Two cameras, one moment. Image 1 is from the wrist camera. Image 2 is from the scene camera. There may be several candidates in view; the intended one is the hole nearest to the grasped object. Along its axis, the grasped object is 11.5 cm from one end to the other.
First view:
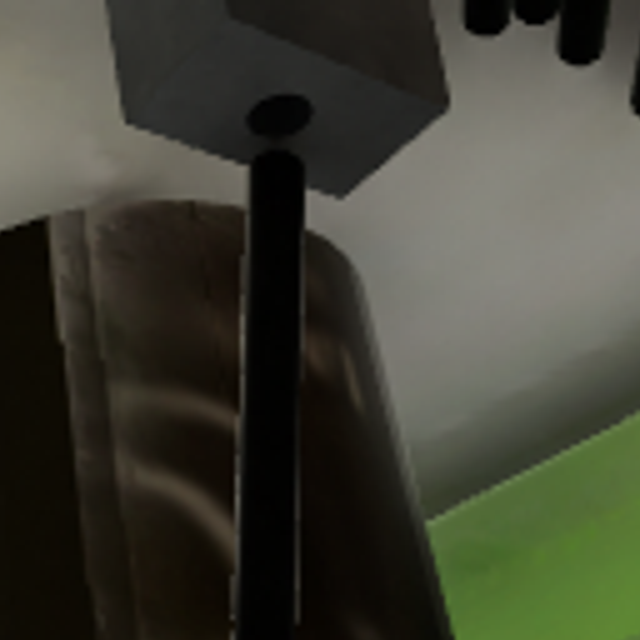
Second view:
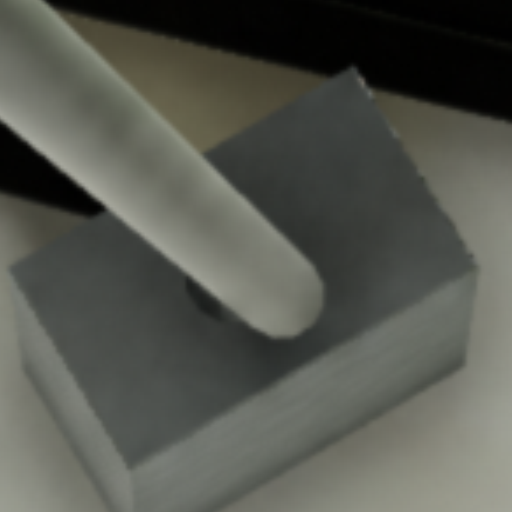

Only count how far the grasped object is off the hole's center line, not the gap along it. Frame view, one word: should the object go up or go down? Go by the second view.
up

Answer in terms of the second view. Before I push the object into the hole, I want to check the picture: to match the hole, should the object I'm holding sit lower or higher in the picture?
higher

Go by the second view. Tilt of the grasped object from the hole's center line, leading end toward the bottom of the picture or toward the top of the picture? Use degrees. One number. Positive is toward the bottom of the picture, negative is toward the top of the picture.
-8

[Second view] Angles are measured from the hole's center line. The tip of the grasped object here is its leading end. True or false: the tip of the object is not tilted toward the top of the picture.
False

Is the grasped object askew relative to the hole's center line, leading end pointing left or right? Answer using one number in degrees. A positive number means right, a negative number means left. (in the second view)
7

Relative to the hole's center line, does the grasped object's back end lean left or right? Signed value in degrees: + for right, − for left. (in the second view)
-7
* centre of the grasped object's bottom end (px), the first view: (276, 170)
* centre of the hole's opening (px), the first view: (280, 116)
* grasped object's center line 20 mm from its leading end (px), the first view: (270, 412)
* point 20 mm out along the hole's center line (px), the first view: (323, 367)
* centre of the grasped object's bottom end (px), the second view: (282, 295)
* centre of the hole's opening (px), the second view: (233, 276)
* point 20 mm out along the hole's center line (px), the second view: (232, 174)
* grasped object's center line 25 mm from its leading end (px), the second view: (221, 240)
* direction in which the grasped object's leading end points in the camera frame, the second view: [0.18, 0.12, 0.98]
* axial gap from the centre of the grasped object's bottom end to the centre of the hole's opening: 2 mm
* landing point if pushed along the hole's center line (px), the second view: (281, 306)
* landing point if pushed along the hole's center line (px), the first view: (271, 142)
